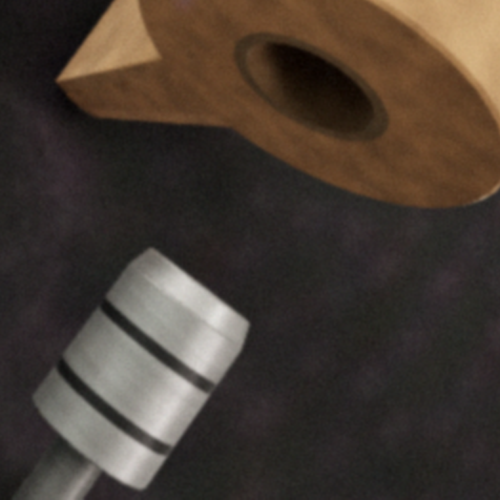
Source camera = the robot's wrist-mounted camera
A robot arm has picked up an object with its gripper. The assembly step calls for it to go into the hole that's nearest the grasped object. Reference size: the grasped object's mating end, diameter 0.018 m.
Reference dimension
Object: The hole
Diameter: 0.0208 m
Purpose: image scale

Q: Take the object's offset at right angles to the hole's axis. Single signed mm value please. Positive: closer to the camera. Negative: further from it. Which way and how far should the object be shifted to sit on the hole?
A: -2.1
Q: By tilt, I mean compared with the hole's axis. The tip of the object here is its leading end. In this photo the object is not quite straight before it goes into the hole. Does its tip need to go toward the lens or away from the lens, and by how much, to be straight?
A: Away from the lens, 14°
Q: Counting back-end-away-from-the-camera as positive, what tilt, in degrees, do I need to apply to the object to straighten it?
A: -14 degrees
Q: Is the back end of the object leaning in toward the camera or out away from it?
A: away
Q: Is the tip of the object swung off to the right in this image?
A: Yes.
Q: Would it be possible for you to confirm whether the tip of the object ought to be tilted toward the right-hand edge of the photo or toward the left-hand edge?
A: It ought to be tilted toward the left-hand edge.
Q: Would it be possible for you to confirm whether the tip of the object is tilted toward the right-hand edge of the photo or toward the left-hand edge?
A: It is tilted toward the right-hand edge.
